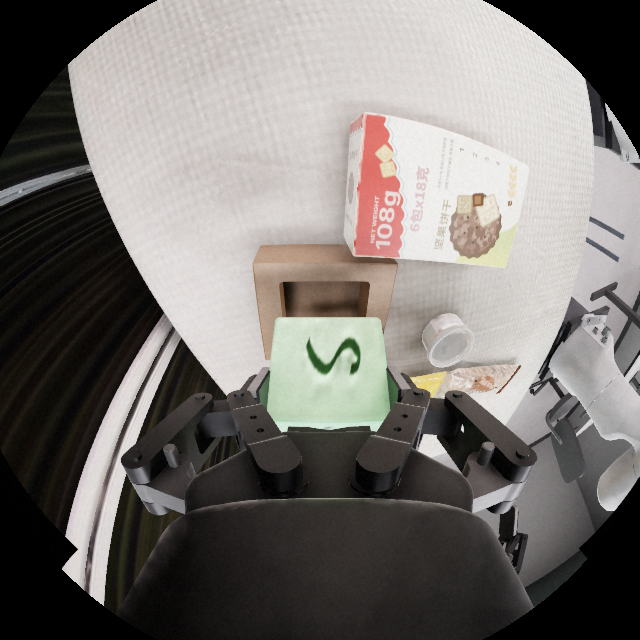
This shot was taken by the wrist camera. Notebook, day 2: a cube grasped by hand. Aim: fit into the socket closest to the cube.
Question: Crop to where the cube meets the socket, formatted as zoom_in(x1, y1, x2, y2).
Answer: zoom_in(240, 270, 450, 480)
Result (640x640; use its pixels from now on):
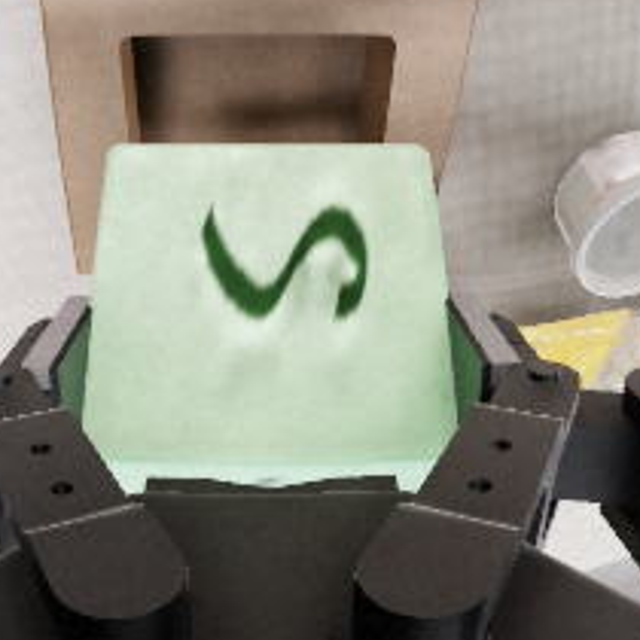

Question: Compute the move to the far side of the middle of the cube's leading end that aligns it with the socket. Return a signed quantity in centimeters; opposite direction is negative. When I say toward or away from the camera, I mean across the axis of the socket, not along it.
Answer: -0.32

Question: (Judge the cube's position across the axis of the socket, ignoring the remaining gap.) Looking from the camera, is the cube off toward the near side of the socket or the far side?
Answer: Far side

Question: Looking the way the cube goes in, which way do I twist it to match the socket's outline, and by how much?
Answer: Clockwise, 2.8°

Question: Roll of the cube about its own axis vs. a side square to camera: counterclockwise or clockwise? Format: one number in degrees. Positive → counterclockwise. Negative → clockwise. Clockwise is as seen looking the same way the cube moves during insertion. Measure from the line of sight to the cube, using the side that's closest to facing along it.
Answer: -1.4

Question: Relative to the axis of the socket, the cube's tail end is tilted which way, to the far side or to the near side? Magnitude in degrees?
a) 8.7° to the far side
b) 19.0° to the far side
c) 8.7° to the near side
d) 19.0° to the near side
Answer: b

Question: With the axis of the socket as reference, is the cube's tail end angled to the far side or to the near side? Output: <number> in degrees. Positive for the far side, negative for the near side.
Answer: 19.0

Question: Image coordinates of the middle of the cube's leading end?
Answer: (269, 217)

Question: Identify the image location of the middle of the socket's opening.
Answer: (258, 146)

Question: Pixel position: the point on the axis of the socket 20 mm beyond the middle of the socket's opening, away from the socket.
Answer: (264, 191)

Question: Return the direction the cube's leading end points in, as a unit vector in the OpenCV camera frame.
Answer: [0.01, -0.83, 0.56]

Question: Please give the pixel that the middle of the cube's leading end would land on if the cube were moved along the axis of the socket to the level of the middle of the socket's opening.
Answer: (261, 154)
